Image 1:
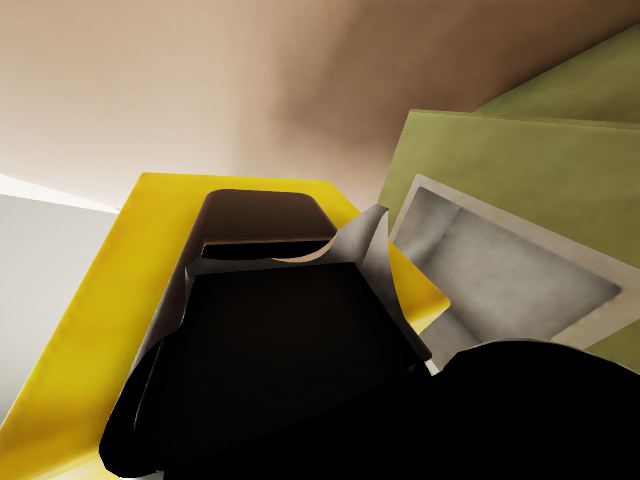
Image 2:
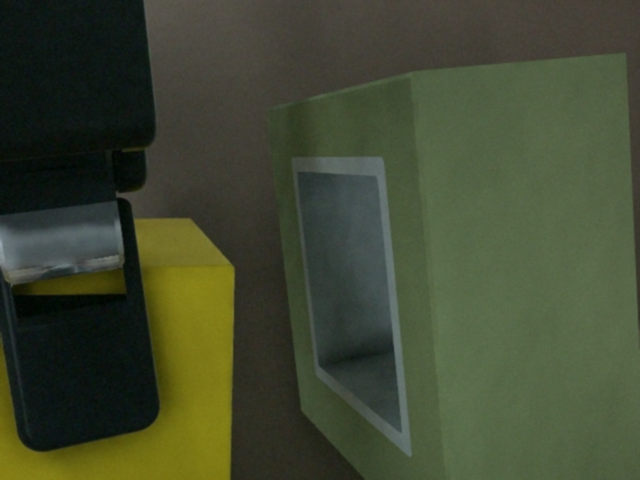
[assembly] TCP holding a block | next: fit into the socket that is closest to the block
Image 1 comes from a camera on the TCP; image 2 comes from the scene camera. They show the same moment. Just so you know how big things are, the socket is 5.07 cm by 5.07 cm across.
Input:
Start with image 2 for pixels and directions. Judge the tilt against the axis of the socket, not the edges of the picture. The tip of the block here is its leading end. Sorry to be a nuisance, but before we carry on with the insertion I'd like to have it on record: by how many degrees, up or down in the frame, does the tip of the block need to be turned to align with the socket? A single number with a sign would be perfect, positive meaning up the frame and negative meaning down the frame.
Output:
+7°
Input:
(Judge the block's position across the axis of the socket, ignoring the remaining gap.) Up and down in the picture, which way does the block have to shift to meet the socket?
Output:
Up
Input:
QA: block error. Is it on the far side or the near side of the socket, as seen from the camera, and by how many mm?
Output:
Near side, 1 mm
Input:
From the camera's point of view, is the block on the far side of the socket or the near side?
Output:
The near side
